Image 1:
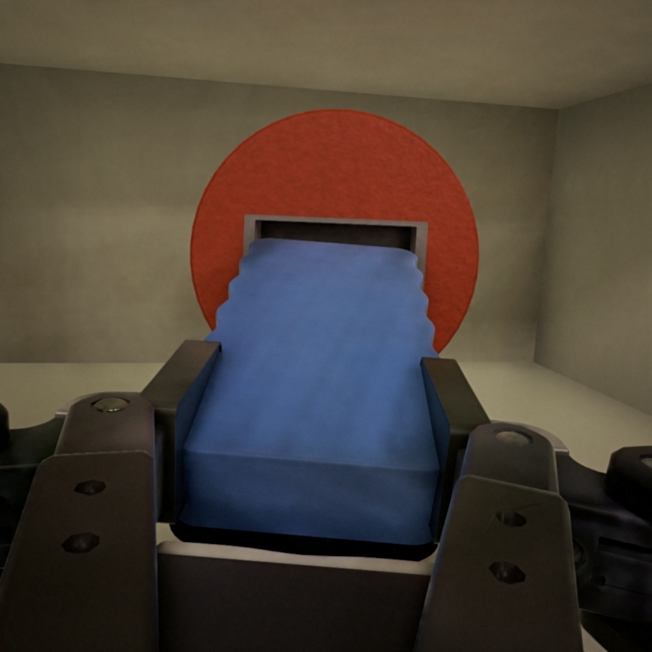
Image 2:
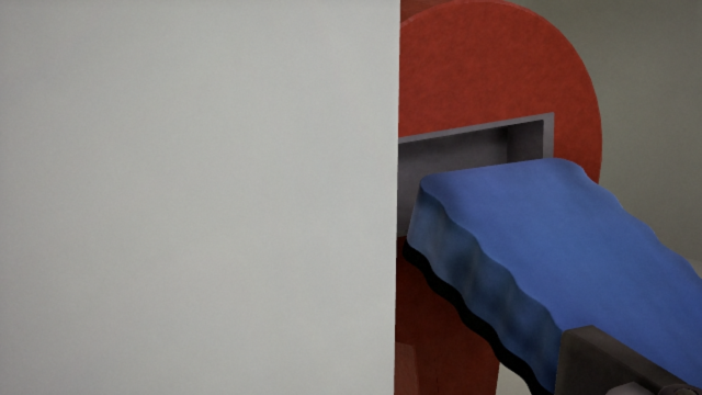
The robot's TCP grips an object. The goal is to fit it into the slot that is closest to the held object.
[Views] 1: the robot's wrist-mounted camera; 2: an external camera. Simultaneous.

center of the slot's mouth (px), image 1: [333, 259]
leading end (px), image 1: [330, 274]
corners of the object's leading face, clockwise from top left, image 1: [262, 236], [404, 247], [396, 310], [260, 299]
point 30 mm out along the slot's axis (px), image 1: [332, 266]
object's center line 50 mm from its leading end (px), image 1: [321, 350]
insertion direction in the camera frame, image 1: [0.02, -0.17, 0.99]
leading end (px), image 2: [479, 199]
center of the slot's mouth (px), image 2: [462, 176]
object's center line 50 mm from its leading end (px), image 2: [585, 302]
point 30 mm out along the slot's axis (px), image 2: [528, 202]
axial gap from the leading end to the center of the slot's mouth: 9 mm
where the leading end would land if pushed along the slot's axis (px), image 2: [460, 191]
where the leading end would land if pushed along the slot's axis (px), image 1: [330, 272]
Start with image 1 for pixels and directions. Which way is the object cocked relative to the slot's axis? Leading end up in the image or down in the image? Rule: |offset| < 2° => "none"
up
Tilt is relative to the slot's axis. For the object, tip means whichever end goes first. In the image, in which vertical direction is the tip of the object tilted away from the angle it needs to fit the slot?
Up
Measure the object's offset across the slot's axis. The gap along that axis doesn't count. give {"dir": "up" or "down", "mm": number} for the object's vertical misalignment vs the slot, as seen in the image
{"dir": "down", "mm": 4}
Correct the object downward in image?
No
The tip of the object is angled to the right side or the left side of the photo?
It is angled to the right side.
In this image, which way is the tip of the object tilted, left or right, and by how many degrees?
Right, 2 degrees
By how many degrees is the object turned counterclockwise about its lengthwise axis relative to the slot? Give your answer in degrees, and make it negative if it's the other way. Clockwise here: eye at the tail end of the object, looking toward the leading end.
-2
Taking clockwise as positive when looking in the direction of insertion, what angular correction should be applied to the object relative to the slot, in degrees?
-2°
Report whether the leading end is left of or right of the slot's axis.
left
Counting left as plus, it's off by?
1 mm
